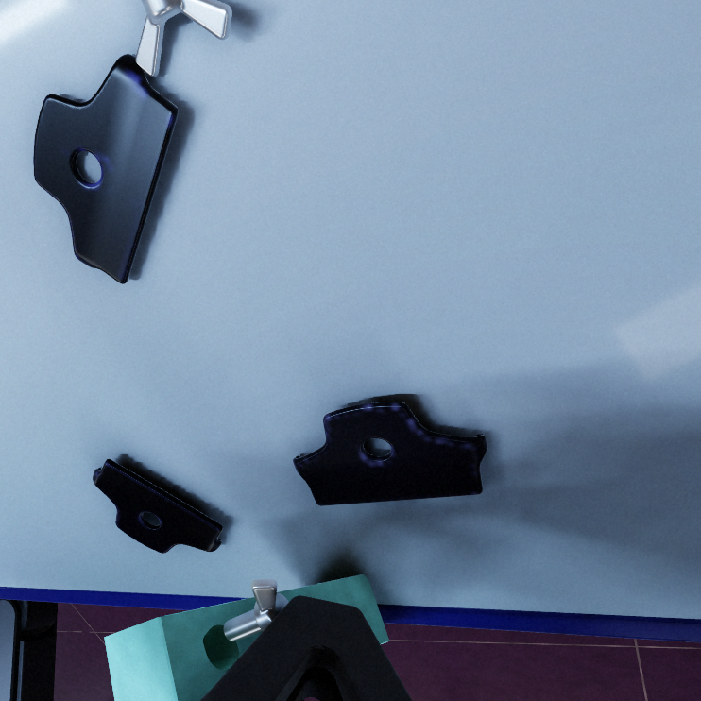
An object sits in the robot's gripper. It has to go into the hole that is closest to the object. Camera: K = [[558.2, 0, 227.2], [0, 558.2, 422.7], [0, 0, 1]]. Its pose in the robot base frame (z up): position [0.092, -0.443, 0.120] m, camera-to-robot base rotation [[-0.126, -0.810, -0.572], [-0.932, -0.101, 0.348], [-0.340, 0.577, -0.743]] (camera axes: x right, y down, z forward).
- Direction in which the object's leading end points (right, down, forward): [-0.66, 0.49, 0.57]
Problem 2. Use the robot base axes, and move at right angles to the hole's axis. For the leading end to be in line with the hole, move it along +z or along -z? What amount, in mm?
1.5 mm +z
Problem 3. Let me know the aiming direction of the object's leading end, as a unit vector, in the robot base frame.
[-0.64, 0.77, 0.08]
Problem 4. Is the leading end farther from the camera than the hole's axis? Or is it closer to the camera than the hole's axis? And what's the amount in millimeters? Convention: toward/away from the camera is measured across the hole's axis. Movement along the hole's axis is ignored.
0.5 mm closer
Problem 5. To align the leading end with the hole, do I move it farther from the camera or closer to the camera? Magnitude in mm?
0.5 mm farther
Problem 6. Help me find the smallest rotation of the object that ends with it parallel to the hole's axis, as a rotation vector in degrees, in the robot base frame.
[-4, -3, -1]
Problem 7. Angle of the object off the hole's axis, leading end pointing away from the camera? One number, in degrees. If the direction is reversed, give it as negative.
-3
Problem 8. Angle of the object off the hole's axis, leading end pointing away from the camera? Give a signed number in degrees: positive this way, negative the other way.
-3
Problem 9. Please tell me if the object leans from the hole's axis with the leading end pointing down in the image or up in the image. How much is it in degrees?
4° down
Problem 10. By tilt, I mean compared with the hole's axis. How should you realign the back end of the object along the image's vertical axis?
Tilt it down
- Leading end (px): (230, 631)
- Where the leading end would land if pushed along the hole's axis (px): (217, 635)
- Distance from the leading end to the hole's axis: 2.6 mm
